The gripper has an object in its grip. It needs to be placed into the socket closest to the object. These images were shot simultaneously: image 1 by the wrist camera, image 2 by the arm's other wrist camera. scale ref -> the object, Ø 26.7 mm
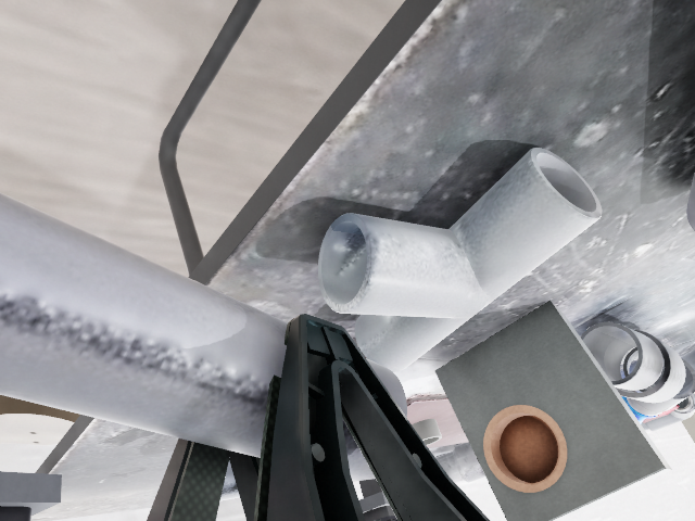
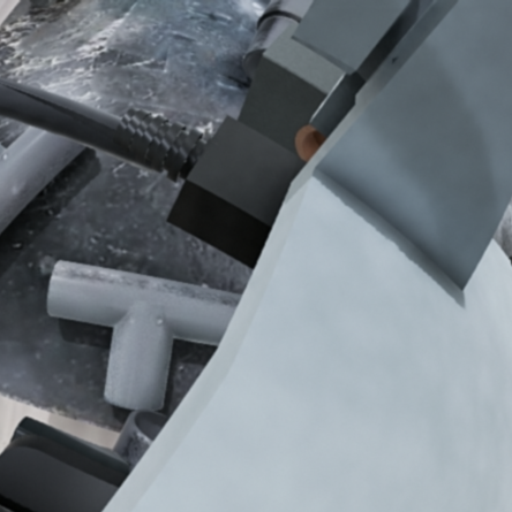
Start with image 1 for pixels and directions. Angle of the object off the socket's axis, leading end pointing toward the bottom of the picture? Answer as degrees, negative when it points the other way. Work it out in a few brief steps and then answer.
Leading end at (363, 420)
50 mm back along its center line: (174, 354)
If it were straight, that would be at (199, 392)
The difference has a component of 35.7 px toward the top of the picture
At about 6.08 px/mm, that's 35.7 / 6.08 = 5.9 mm
Its tail end leans asin(5.9 / 50) = 7° that way, so its leading end points toward the bottom of the picture
So: 7
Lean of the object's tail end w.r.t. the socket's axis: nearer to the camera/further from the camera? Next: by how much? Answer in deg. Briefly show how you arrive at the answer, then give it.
If it were straight, the object would be seen about 33° from end-on
It's seen about 45° from end-on
Its tail end leans 45 - 33 = 12° further from the camera, so its leading end points nearer to the camera
So: 12° further
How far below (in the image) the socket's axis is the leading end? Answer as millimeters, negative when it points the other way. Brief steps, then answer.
Leading end at (363, 420), socket at (523, 447)
Gap along the axis ≈ 127.0 mm
Pushed straight in, it lands at (523, 446)
Its miss has a component of 0.8 px toward the top of the picture
Scale that way ≈ 2.48 px/mm
Offset = 0.8 / 2.48 = 0.3 mm
So: -0.3
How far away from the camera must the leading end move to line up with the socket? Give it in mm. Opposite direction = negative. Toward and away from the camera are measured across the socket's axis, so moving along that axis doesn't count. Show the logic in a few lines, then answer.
Image 1: leading end at (363, 420), socket at (523, 447)
Image 2: leading end at (165, 430), socket at (332, 156)
Let g be the gap along the axis, d the offset away from image 1's camera, and s the offset downward in image 1
s ≈ -0.3 mm
In image 1 it looks 35.7 mm out along the axis: 0.28 g + 0.96 d = 35.7
In image 2 it looks 96.7 mm out along the axis: 0.76 g + 0.45 d - 0.47 s = 96.7
Solving: g = 127.0 mm, d = 0.2 mm
So: -0.2
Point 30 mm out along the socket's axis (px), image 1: (500, 443)
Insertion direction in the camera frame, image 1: [0.56, 0.33, 0.76]
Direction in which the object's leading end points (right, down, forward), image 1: [0.70, 0.42, 0.58]
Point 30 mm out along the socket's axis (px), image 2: (304, 206)
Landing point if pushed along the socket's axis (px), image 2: (332, 156)
